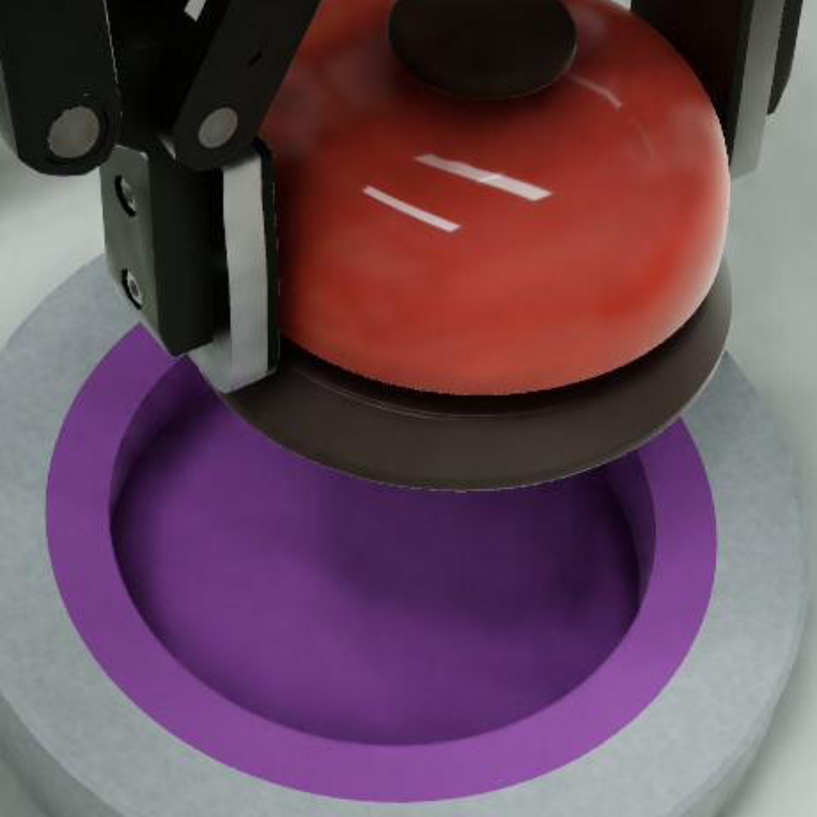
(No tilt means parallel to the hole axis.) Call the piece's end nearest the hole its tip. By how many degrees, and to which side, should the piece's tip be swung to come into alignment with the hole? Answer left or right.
4 degrees, left
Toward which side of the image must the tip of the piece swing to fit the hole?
Left
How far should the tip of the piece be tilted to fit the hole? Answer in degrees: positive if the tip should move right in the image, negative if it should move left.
-4°
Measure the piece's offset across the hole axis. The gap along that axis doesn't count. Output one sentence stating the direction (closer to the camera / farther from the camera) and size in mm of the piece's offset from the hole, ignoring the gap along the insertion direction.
The piece is 16 mm farther from the camera.
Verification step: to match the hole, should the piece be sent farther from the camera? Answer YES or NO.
NO
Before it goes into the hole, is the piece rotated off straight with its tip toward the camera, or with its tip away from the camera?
It's rotated with its tip toward the camera.
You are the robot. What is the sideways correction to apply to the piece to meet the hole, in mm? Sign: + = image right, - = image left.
-4 mm
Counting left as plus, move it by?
4 mm
